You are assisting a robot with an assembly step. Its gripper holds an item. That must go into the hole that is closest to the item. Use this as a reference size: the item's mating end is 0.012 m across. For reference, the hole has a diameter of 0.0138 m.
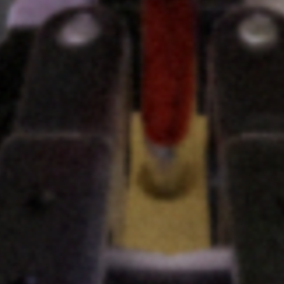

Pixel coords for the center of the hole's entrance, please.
(166, 178)
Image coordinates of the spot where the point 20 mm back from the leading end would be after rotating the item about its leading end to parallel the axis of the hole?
(167, 113)
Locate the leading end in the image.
(165, 185)
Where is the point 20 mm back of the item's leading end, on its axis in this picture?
(166, 112)
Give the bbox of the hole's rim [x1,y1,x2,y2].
[136, 156, 196, 201]
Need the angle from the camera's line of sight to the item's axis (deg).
47
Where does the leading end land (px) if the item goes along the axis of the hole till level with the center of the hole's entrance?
(165, 189)
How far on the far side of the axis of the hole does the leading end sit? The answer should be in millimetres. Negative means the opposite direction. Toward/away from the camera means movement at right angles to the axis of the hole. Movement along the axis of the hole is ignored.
-3.4
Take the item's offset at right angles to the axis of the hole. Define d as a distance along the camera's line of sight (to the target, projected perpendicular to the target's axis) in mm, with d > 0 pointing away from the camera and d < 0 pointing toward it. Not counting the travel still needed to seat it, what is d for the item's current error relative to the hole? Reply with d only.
-3.4
